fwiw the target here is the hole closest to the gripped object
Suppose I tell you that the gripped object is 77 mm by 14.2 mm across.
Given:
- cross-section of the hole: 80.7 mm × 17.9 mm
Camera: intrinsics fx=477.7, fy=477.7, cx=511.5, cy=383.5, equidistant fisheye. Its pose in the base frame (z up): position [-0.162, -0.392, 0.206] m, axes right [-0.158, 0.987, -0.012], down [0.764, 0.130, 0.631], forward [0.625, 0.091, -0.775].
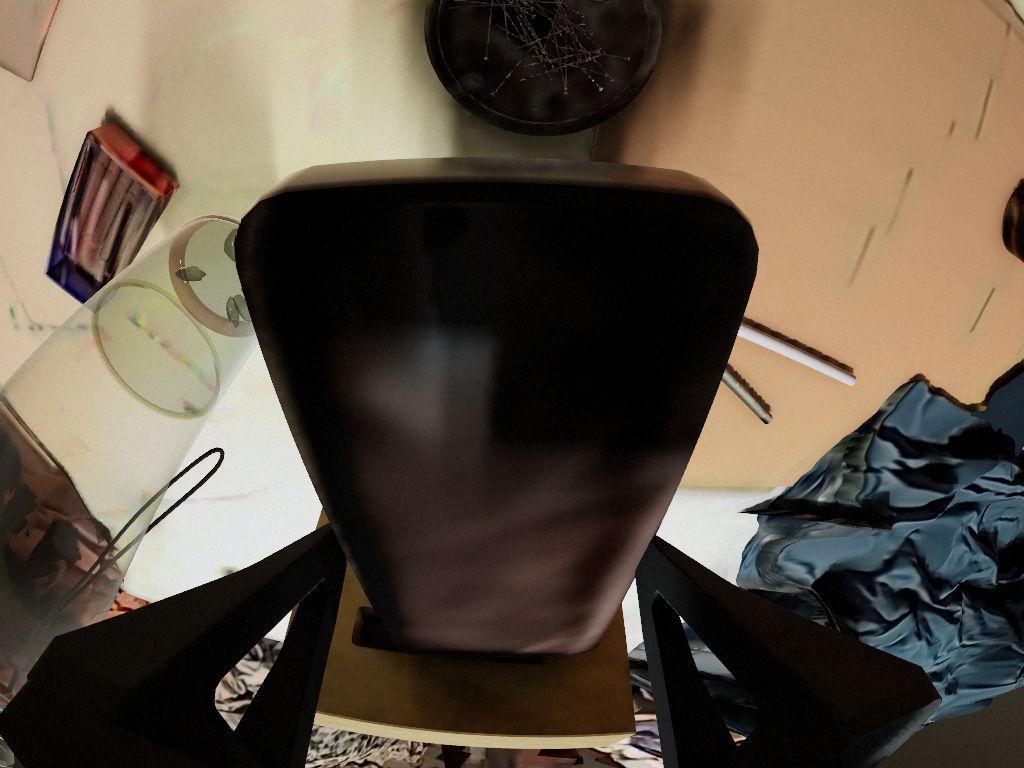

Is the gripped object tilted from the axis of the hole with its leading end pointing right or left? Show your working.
Leading end at (495, 641)
50 mm back along its center line: (494, 588)
If it were straight, that would be at (517, 587)
The difference has a component of 21.2 px left
At about 3.31 px/mm, that's 21.2 / 3.31 = 6.4 mm
Its tail end leans asin(6.4 / 50) = 7° that way, so its leading end points right
Final answer: Right

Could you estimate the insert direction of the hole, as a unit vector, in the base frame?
[1.00, 0.00, 0.00]

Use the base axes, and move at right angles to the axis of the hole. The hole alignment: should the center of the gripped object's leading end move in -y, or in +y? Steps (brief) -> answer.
Move right ≈ -16.1 mm, along [0.00, 0.98, 0.20]
Move away from the camera ≈ -1.2 mm, along [0.00, 0.20, -0.98]
y: -16.1 × 0.98 + -1.2 × 0.2 = -16.0 mm
Final answer: -y

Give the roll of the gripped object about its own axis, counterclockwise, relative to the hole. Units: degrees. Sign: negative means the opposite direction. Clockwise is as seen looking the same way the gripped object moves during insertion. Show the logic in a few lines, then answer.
Across its leading end, its midline runs from (412, 637) to (579, 639)
Matched to the hole, that would run from (412, 636) to (579, 641)
So it's rolled about 1° counterclockwise
Final answer: 1

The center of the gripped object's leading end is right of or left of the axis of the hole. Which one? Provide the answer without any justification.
Right

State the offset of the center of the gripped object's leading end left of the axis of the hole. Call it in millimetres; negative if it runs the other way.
-16.1

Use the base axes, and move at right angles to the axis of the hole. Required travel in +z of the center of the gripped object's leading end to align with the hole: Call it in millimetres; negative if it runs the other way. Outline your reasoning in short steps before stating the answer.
Move right ≈ -16.1 mm, along [0.00, 0.98, 0.20]
Move away from the camera ≈ -1.2 mm, along [0.00, 0.20, -0.98]
z: -16.1 × 0.2 + -1.2 × -0.98 = -2.0 mm
Final answer: -2.0

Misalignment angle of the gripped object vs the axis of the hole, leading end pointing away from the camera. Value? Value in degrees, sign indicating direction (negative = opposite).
2

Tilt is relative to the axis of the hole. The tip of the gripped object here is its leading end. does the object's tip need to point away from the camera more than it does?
no

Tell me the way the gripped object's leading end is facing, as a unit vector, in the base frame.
[0.99, 0.13, -0.01]

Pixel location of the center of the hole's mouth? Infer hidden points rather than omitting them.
(453, 638)

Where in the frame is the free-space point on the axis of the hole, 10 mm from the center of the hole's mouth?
(455, 629)

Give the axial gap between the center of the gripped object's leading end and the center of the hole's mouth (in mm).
6.7 mm

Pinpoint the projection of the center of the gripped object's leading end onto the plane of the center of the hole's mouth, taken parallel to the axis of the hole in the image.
(493, 646)
